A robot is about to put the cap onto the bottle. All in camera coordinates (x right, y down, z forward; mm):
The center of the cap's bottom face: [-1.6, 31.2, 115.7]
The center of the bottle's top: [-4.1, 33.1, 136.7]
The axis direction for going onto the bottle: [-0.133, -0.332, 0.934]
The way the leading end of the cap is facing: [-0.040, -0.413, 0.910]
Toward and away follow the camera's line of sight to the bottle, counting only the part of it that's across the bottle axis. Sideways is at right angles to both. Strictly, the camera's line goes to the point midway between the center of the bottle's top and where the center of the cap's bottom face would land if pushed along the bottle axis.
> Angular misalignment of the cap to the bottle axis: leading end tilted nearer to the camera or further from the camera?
Nearer

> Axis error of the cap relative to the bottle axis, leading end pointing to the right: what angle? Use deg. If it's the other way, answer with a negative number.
6

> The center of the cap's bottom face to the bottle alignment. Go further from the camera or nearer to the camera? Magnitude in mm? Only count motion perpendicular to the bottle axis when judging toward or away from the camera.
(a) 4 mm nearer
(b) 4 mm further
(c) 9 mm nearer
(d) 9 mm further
d
